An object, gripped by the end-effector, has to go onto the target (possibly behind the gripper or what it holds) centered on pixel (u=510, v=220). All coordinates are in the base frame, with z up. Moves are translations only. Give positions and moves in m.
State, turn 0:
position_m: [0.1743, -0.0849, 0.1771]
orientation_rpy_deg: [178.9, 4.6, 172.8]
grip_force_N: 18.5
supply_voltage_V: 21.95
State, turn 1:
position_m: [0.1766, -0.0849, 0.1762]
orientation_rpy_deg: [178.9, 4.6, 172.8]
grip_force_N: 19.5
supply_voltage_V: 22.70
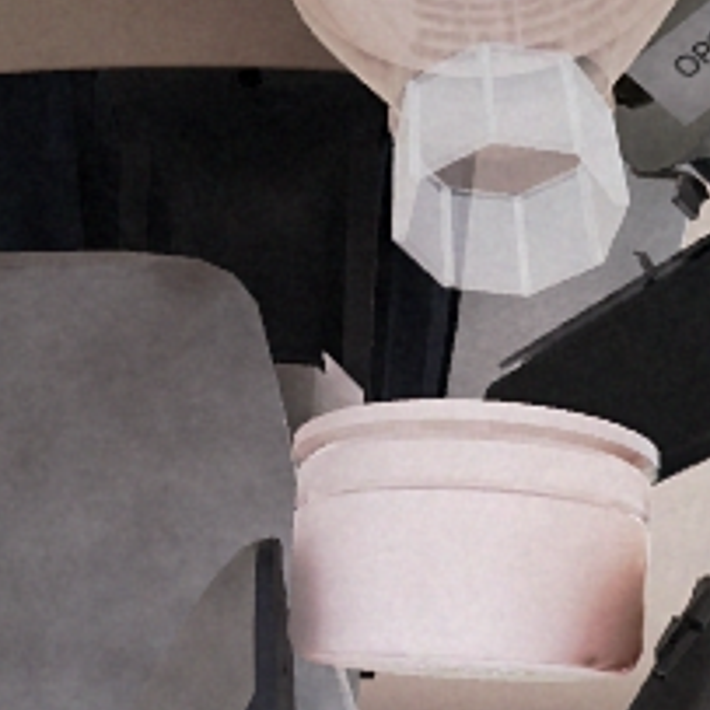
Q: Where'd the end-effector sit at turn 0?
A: [0.1743, -0.0849, 0.1771]

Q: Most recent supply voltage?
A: 22.70 V
